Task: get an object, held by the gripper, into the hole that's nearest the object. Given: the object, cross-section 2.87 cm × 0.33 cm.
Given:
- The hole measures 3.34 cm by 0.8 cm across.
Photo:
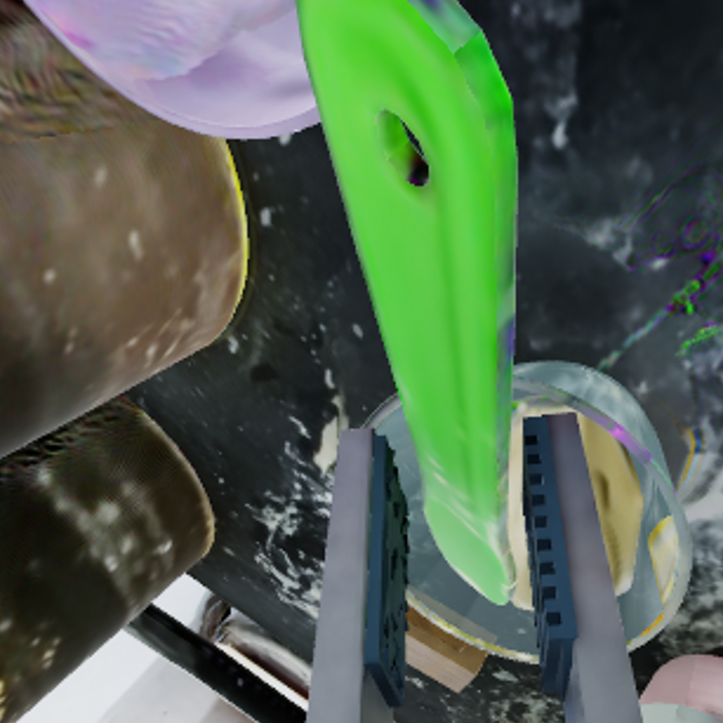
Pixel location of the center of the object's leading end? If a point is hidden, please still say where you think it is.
x=475, y=582
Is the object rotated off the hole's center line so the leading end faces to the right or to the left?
Right
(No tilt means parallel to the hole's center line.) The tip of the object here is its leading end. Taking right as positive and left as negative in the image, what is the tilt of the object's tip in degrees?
10°
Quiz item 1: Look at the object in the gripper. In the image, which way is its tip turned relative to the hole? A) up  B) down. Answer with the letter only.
A
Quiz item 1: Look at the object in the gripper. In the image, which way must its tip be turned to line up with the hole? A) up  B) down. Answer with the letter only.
B
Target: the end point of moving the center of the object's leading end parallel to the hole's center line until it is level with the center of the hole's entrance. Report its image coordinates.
x=457, y=618
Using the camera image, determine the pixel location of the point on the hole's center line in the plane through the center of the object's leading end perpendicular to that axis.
x=439, y=584
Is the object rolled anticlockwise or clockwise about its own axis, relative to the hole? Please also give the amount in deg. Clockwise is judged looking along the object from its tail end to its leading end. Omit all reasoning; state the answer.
12 degrees clockwise
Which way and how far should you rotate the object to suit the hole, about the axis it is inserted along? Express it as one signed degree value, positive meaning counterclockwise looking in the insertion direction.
+12°
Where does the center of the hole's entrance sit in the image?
x=428, y=621
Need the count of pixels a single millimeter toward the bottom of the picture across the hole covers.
2.6
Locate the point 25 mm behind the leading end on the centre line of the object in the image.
x=471, y=558
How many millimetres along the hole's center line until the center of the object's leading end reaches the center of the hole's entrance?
Unclear from nearly end-on: roughly 36 to 60 mm. A look from the side would help.
